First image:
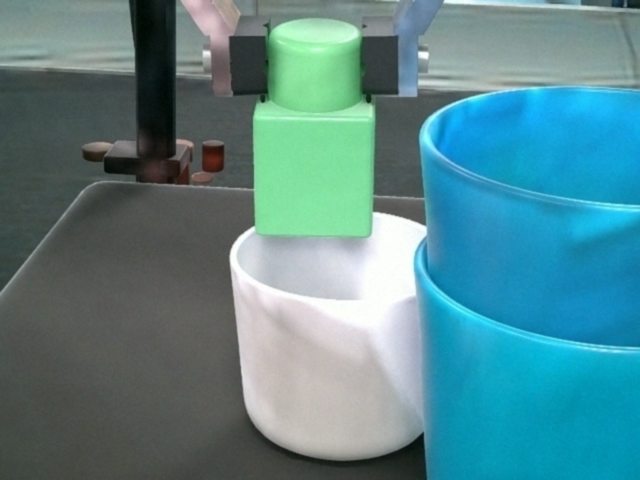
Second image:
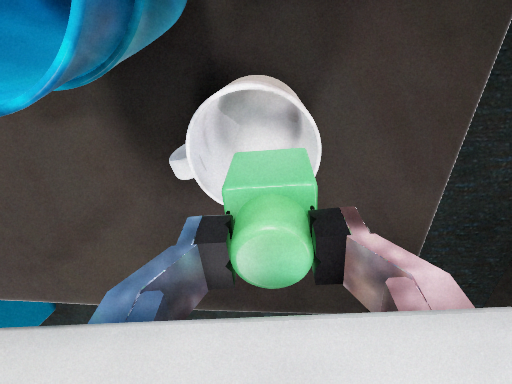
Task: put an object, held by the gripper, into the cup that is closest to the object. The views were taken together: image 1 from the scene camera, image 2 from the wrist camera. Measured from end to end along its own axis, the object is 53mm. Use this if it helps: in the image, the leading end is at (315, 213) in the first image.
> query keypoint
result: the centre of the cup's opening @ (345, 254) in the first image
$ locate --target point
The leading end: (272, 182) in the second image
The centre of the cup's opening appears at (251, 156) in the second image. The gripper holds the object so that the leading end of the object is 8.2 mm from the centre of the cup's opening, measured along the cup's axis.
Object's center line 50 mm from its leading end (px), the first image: (316, 41)
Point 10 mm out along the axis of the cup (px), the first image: (346, 221)
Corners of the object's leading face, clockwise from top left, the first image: (263, 188), (372, 190), (372, 240), (254, 237)
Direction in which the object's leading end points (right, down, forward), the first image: [-0.01, 0.89, 0.46]
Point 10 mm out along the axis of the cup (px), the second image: (250, 166)
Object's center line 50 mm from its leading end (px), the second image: (271, 254)
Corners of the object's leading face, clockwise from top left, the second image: (233, 151), (306, 146), (307, 210), (241, 213)
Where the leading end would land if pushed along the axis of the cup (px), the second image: (272, 173)
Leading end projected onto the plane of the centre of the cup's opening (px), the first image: (315, 240)
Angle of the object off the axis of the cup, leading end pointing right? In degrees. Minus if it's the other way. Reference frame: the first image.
1
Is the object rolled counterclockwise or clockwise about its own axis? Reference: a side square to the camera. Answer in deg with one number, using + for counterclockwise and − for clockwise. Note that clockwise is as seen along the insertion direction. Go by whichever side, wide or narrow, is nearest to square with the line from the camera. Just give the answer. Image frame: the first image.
-2
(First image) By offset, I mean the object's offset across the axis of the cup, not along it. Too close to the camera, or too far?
Too far.
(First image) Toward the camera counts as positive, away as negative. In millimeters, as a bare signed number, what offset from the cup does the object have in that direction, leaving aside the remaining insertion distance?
-9.8
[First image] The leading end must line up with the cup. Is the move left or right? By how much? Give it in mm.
Right, 8.5 mm
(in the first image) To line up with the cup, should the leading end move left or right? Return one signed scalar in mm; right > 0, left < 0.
8.5
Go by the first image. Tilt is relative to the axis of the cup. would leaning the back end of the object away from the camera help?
yes
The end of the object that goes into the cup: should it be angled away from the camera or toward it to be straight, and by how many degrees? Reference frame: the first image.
Toward the camera, 4°
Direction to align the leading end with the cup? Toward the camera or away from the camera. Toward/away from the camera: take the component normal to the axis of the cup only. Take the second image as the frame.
Toward
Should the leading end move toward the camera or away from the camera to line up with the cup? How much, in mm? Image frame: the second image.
Toward, 8.1 mm
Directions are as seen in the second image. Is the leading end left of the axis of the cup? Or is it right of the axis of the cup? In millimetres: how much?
Right, 10.2 mm
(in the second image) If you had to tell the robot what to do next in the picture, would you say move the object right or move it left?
I'd say move it left.
